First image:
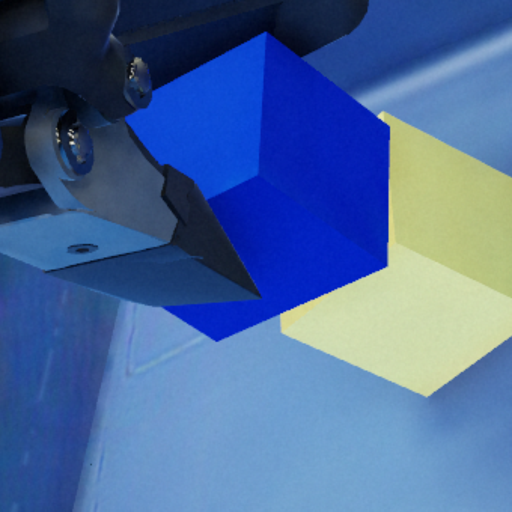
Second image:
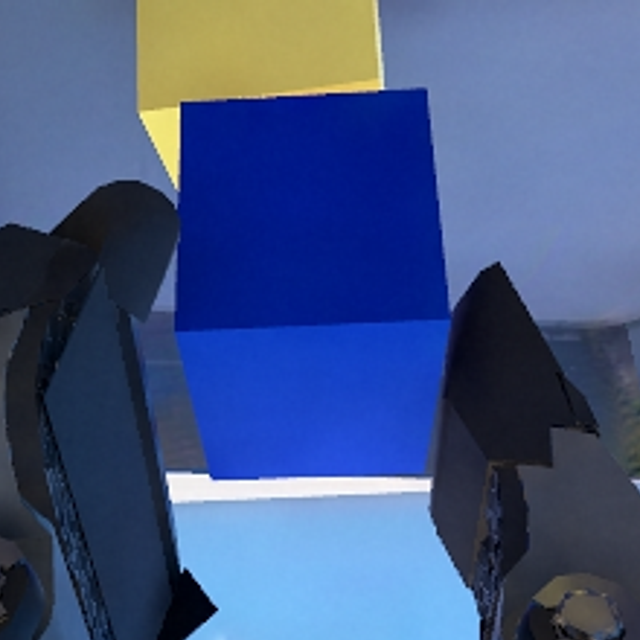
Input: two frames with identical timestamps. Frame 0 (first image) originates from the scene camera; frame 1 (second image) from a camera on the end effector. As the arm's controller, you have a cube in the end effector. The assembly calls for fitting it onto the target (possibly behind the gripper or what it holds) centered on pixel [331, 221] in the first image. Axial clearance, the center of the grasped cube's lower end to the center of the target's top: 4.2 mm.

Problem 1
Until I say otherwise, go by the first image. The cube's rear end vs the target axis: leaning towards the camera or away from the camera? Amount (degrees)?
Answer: Towards, 7 deg
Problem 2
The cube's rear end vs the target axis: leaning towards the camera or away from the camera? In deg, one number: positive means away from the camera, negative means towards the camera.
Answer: -7
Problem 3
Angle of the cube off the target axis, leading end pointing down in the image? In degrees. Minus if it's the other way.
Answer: 7
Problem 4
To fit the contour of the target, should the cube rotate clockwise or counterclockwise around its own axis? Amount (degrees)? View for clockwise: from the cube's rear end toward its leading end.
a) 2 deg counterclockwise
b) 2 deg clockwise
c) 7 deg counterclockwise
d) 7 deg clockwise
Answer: c
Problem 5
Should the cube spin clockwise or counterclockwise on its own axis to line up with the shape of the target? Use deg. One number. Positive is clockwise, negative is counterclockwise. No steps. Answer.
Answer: -7
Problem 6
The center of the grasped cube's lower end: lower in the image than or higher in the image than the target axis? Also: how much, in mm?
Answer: Lower, 3.9 mm
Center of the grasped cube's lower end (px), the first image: [303, 234]
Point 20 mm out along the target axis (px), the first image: [233, 173]
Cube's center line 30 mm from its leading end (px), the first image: [175, 145]
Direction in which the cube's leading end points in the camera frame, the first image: [0.65, 0.47, 0.60]
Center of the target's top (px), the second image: [277, 162]
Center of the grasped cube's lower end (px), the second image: [306, 199]
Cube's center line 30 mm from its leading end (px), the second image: [314, 411]
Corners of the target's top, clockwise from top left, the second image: [137, 112], [381, 79], [395, 205], [194, 228]
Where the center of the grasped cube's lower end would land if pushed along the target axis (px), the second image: [305, 169]
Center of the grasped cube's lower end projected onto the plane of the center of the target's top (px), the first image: [323, 244]
